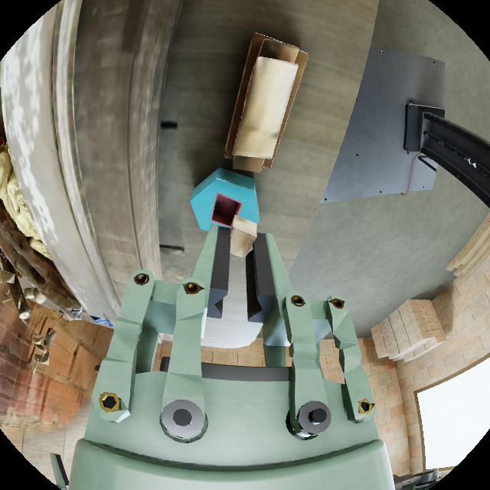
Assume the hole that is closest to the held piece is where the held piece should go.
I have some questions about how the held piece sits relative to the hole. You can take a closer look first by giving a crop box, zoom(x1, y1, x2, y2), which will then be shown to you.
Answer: zoom(190, 180, 290, 280)
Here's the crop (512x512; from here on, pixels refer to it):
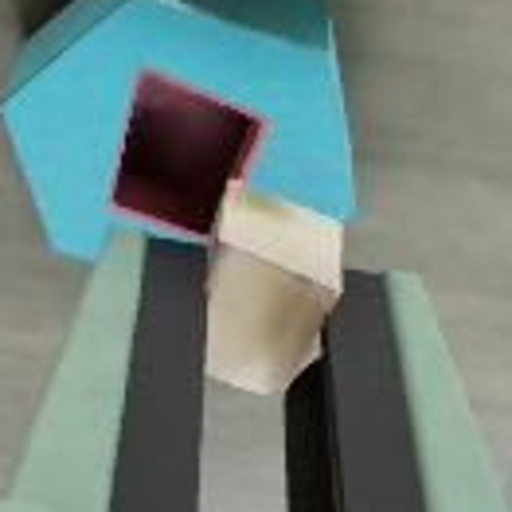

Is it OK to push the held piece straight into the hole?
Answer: No. Move the held piece 11.1 mm left and 1.8 mm toward the camera. Then push it straight in.

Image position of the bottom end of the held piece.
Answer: (258, 256)

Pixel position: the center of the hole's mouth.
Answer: (179, 159)

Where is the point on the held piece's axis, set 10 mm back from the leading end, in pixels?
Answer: (256, 314)

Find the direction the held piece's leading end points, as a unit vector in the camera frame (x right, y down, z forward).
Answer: [0.01, -0.71, 0.70]

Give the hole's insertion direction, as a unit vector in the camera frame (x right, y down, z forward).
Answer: [0.01, -0.69, 0.72]

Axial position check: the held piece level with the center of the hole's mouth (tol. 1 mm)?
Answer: No

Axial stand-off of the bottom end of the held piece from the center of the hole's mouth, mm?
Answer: 16.2 mm

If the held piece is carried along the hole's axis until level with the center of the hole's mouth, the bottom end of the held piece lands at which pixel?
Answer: (262, 178)

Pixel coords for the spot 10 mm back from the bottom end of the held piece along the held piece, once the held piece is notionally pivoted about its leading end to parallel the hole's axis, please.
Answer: (256, 312)

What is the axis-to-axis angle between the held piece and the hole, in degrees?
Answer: 2°
